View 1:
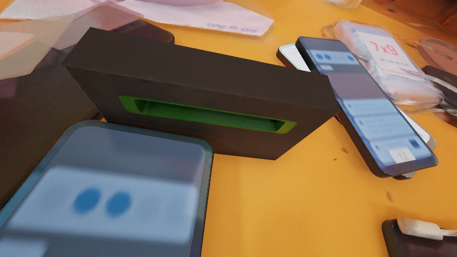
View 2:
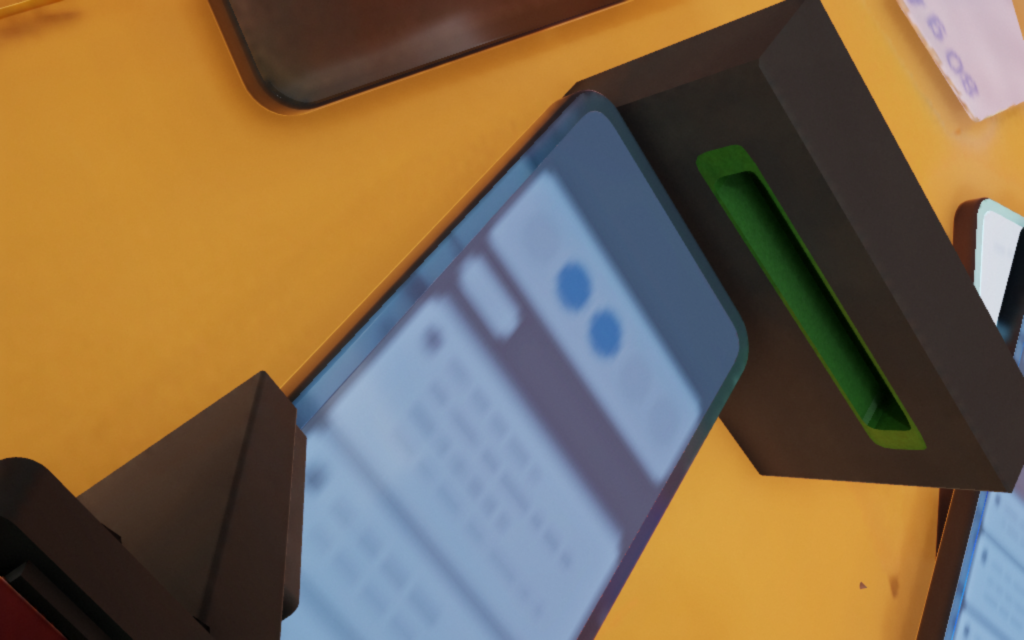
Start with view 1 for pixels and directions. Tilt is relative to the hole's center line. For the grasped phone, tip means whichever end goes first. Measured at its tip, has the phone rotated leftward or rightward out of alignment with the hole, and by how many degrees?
Rightward, 4°

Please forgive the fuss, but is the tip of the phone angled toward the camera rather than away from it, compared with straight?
No

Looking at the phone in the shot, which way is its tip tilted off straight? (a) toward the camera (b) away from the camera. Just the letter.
b

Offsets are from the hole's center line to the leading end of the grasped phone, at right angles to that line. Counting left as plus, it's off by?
28.0 mm

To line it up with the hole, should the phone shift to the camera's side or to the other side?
the camera's side

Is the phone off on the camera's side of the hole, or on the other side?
the other side
